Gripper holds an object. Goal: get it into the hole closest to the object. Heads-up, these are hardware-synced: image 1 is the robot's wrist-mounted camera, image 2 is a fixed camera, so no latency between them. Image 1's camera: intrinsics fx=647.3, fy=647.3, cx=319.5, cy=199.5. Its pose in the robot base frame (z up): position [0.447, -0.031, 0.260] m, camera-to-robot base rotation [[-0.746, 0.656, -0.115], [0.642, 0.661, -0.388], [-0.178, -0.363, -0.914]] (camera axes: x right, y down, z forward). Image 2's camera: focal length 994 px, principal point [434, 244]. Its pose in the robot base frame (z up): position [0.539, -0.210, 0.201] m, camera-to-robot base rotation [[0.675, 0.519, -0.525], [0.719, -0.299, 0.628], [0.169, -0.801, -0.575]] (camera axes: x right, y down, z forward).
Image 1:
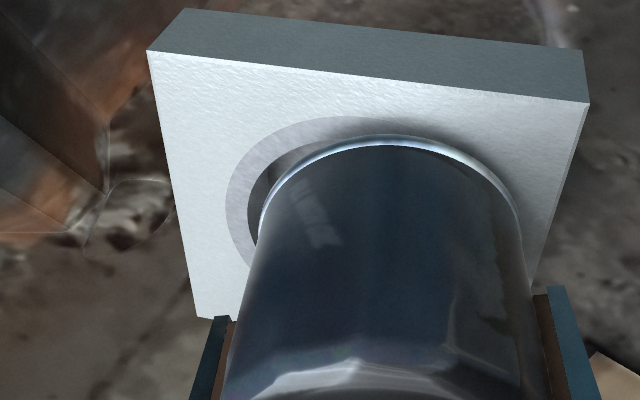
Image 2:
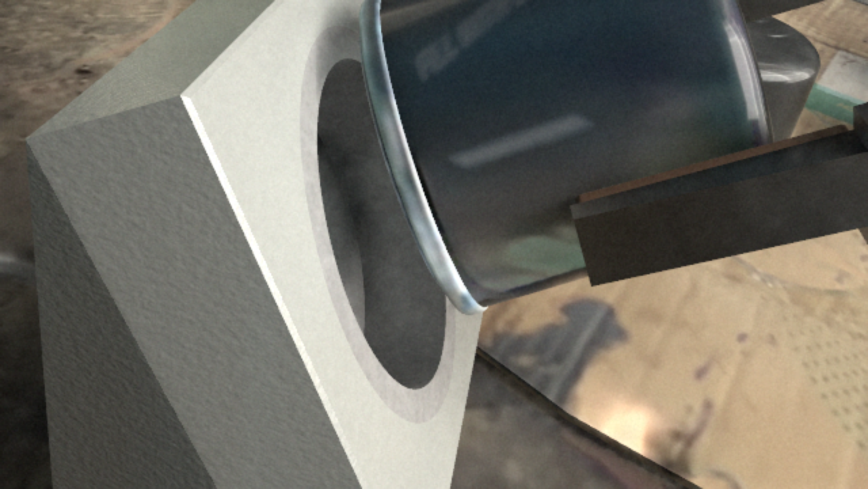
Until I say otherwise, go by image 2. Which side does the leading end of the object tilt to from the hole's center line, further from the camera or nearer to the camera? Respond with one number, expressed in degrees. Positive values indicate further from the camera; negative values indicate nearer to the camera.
-6
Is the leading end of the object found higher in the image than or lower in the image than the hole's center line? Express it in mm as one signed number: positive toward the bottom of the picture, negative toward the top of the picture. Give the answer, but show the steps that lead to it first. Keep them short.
Leading end at [415, 159], hole at [390, 222]
Gap along the axis ≈ 7.3 mm
Pushed straight in, it lands at [382, 167]
Its miss has a component of 55.3 px toward the top of the picture
Scale that way ≈ 4.85 px/mm
Offset = 55.3 / 4.85 = 11.4 mm
Answer: -11.4
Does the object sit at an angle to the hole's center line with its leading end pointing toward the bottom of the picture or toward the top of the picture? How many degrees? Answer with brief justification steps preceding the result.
Leading end at [415, 159]
50 mm back along its center line: [652, 82]
If it were straight, that would be at [658, 100]
The difference has a component of 20.1 px toward the top of the picture
At about 5.17 px/mm, that's 20.1 / 5.17 = 3.9 mm
Its back end leans asin(3.9 / 50) = 4° that way, so its leading end points toward the bottom of the picture
Answer: 4° down
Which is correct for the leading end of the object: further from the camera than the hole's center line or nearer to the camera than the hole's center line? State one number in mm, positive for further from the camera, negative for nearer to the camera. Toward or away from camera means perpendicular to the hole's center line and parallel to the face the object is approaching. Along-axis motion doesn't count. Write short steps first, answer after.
Image 2: leading end at [415, 159], hole at [390, 222]
Image 1: leading end at [387, 237], hole at [362, 238]
Let g be the gap along the axis, d the offset away from image 2's camera, and s the offset downward in image 2
s ≈ -11.4 mm
In image 2 it looks 7.9 mm out along the axis: 0.95 g + 0.31 d + 0.01 s = 7.9
In image 1 it looks 6.3 mm across the axis (right is positive): 0.96 d - 0.27 s = 6.3
Solving: g = 7.3 mm, d = 3.4 mm
Answer: 3.4
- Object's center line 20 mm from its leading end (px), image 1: [385, 293]
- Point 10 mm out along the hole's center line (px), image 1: [355, 263]
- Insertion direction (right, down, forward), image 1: [0.23, -0.64, 0.74]
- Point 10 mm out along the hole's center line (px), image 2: [435, 212]
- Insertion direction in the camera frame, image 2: [-0.94, 0.20, 0.28]
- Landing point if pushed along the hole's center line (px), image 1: [391, 218]
